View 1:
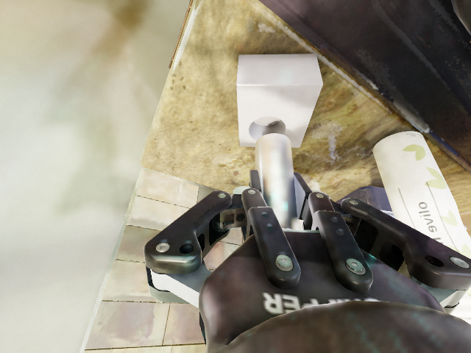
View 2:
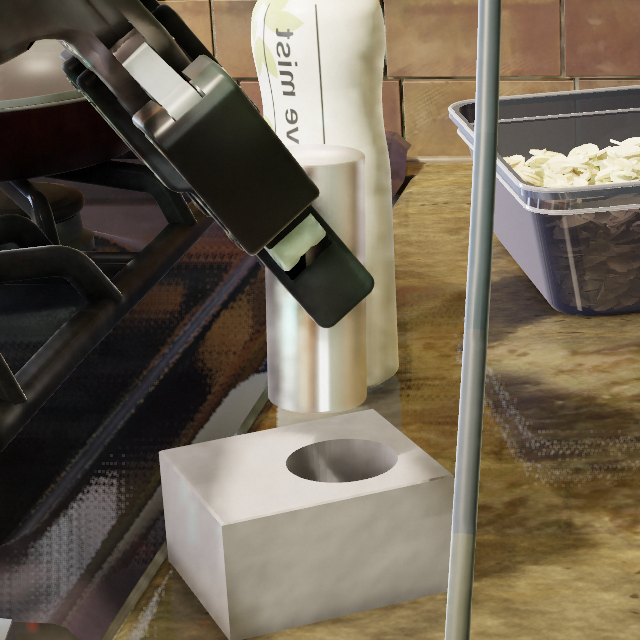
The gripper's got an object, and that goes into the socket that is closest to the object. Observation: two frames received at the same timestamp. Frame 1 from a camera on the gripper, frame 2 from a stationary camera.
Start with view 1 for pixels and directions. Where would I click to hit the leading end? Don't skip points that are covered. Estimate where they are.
(272, 143)
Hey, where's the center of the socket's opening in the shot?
(267, 130)
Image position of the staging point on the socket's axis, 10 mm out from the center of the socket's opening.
(267, 138)
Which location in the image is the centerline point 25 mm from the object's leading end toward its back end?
(273, 168)
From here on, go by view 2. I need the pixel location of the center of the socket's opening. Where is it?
(341, 460)
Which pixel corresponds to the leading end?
(317, 397)
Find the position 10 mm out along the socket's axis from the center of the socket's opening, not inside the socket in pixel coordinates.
(340, 431)
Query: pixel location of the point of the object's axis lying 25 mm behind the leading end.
(317, 322)
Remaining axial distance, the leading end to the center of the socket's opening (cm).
2.1 cm
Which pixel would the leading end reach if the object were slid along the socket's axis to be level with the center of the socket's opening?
(321, 458)
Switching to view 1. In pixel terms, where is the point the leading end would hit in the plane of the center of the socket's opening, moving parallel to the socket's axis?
(272, 126)
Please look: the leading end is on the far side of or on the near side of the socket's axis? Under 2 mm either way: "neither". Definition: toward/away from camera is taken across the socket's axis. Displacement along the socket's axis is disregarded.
near side
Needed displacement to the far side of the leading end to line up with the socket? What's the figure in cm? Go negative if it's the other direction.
0.5
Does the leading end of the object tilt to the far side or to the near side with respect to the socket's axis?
near side
